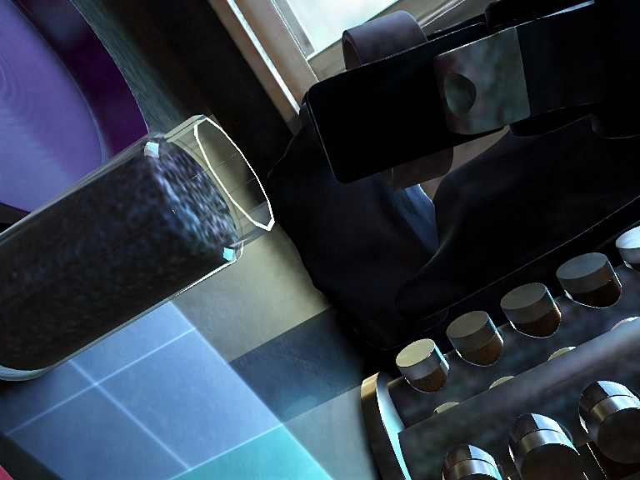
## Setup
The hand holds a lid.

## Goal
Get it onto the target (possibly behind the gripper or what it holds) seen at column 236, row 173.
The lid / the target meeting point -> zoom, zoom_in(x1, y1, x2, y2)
zoom_in(130, 0, 490, 360)
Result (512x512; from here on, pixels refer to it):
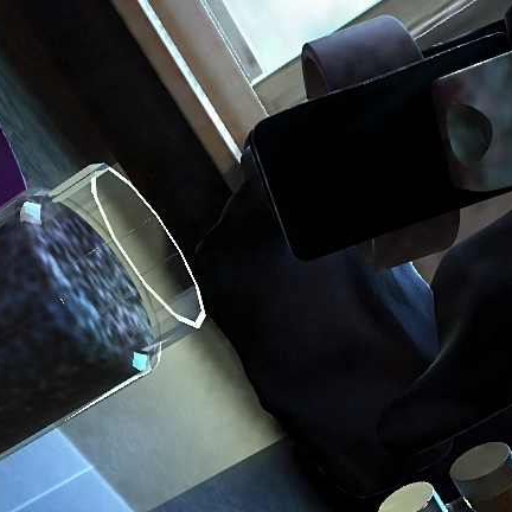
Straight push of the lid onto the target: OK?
No. Swing the lid's back end 13° up in the image and 5° toward the camera, pivoting on its leading end. Shift the lid 5 mm up in the image. Then guide it straight on.
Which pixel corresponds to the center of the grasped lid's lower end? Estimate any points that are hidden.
(337, 164)
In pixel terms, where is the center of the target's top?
(152, 246)
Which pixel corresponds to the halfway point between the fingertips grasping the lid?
(258, 192)
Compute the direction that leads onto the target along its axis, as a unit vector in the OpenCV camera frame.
[-0.85, 0.49, 0.19]
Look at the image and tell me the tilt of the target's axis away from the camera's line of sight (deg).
75°
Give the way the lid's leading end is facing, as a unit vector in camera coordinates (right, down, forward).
[-0.95, 0.32, 0.05]
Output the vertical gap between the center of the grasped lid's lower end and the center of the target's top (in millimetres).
38 mm
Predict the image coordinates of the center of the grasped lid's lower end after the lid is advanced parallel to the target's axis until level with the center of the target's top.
(167, 269)
